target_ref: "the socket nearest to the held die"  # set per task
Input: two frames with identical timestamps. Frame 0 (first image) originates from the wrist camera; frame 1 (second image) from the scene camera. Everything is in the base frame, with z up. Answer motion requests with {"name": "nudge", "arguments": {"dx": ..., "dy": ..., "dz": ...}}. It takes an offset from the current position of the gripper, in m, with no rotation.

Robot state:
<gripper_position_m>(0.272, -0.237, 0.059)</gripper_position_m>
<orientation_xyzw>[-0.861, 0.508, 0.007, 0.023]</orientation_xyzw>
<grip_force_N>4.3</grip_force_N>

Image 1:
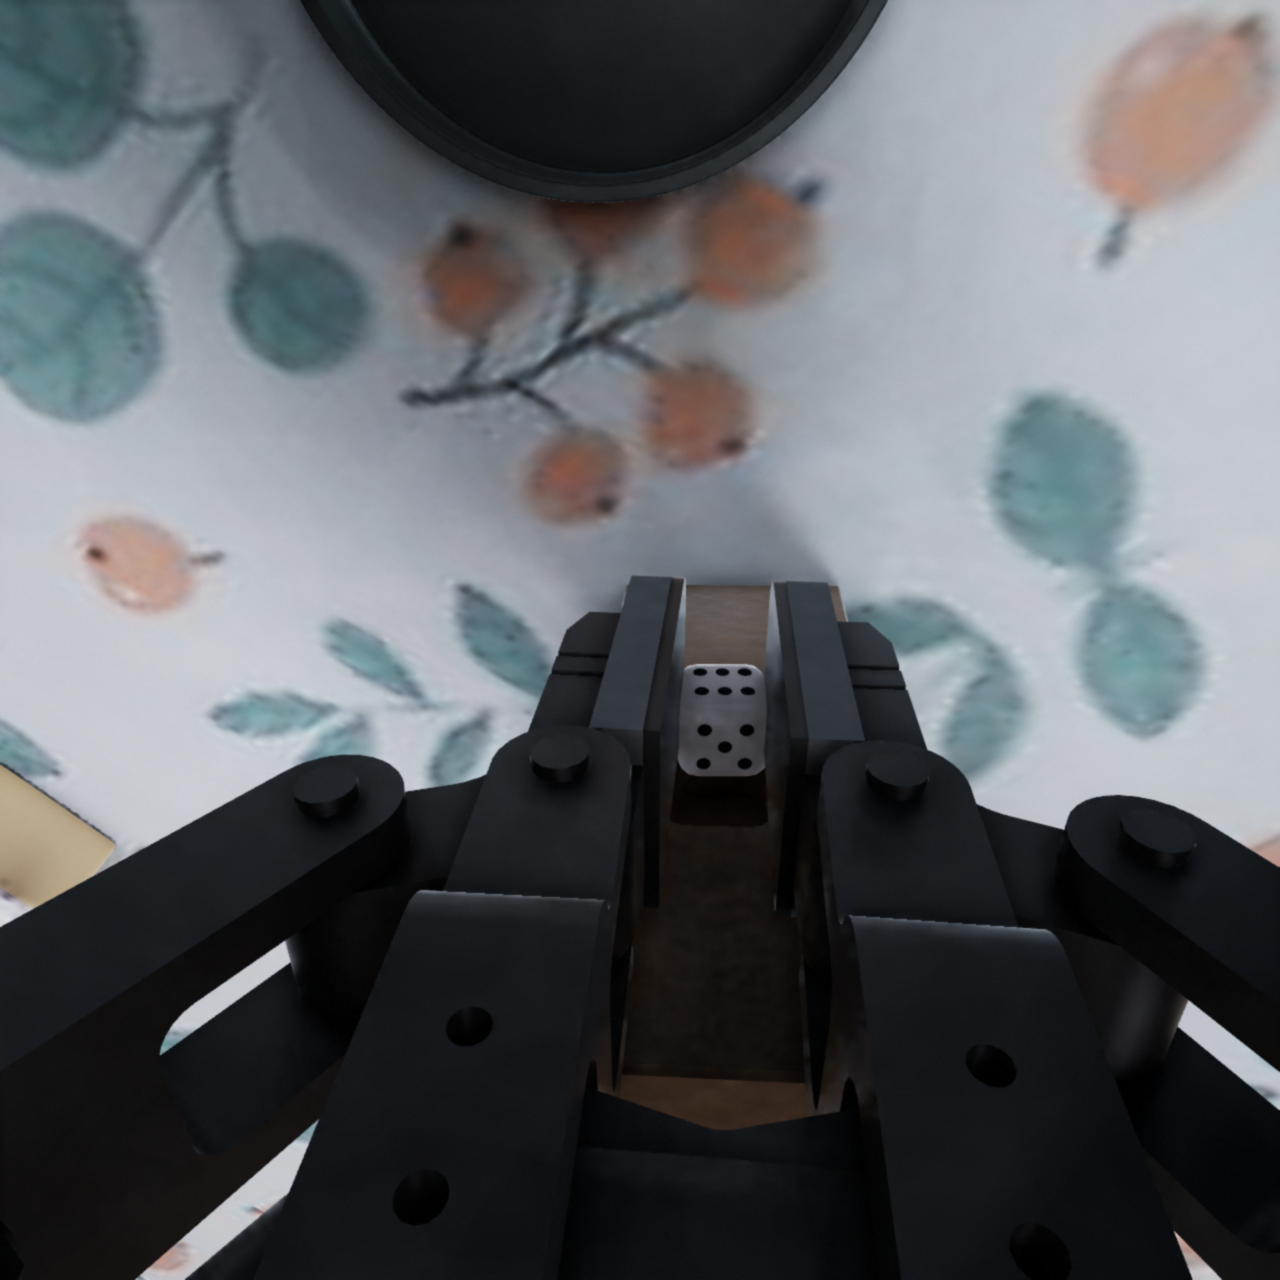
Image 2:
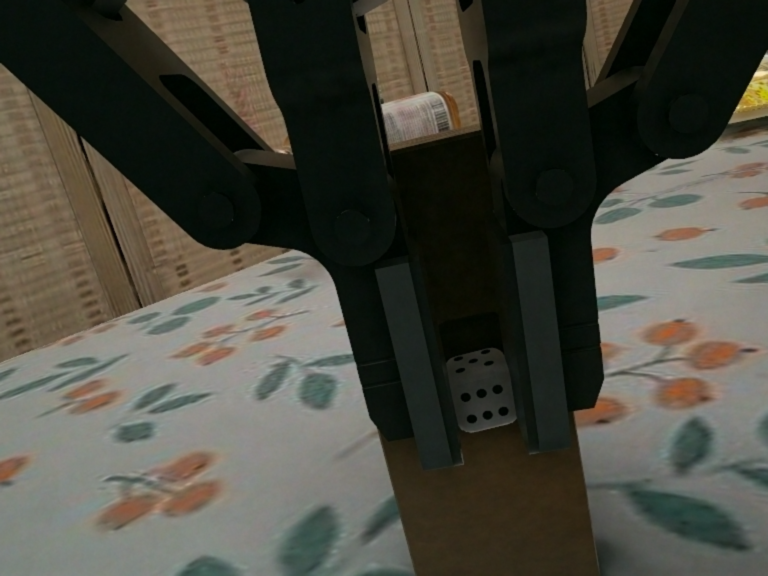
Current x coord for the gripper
0.272
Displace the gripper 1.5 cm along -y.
{"name": "nudge", "arguments": {"dx": 0.000, "dy": -0.015, "dz": 0.000}}
